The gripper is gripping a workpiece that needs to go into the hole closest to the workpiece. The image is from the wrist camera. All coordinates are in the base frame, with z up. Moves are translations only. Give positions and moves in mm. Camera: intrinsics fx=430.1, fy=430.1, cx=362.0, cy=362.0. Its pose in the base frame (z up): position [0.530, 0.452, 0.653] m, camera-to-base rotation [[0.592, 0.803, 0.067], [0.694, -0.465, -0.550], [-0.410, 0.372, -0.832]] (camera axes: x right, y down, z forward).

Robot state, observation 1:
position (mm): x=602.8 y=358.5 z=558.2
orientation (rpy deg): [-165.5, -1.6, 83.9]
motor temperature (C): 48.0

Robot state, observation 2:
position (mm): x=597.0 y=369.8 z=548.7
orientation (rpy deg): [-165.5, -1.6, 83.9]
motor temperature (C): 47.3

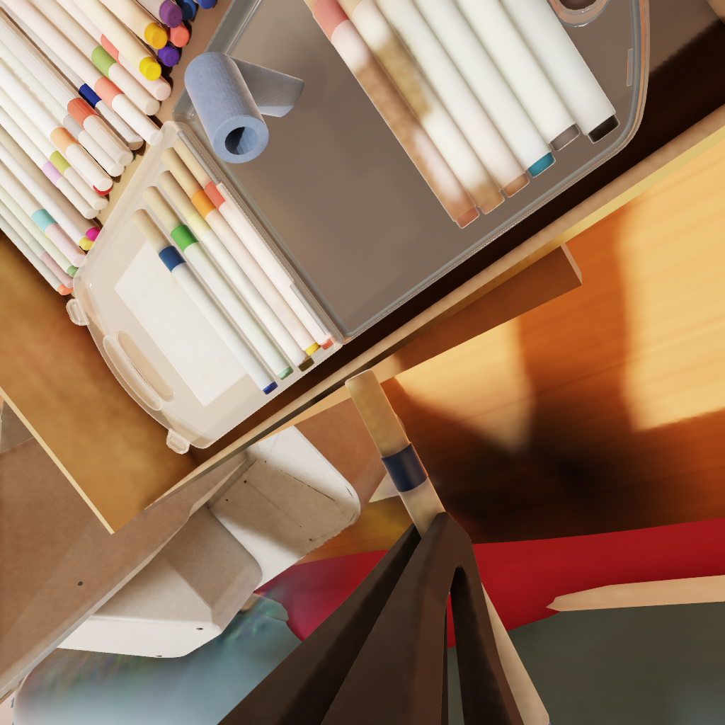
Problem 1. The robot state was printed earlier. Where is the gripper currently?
x=597.0 y=369.8 z=548.7
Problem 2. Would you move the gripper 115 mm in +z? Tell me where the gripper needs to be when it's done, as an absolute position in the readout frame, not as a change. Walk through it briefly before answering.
Now at x=597.0 y=369.8 z=548.7
Move by x=0.0 y=0.0 z=115.0
x: 597.0 + 0.0 = 597.0
y: 369.8 + 0.0 = 369.8
z: 548.7 + 115.0 = 663.7
Answer: x=597.0 y=369.8 z=663.7
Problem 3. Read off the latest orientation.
[-165.5, -1.6, 83.9]
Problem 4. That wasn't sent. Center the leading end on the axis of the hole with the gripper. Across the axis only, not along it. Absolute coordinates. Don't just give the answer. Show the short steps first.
Now at x=597.0 y=369.8 z=548.7
Move by x=-2.8 y=3.9 z=7.9
x: 597.0 - 2.8 = 594.2
y: 369.8 + 3.9 = 373.7
z: 548.7 + 7.9 = 556.6
Answer: x=594.2 y=373.7 z=556.6
